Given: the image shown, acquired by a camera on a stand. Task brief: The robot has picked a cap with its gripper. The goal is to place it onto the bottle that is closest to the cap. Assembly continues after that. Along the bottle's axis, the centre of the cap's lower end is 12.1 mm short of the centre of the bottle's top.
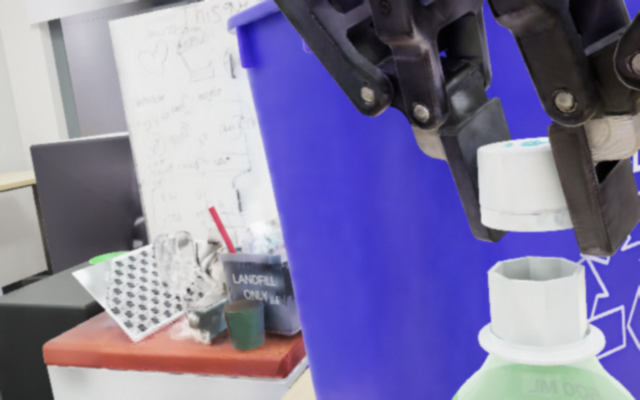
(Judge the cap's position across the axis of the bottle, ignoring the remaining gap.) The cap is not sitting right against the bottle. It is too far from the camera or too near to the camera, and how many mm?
Too far from the camera, by 6 mm.
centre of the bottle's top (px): [535, 268]
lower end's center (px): [538, 219]
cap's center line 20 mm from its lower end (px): [533, 145]
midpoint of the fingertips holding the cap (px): [554, 231]
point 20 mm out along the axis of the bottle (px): [531, 195]
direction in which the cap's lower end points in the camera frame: [0.12, 0.98, 0.16]
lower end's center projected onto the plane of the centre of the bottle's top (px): [540, 262]
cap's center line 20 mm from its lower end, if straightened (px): [534, 145]
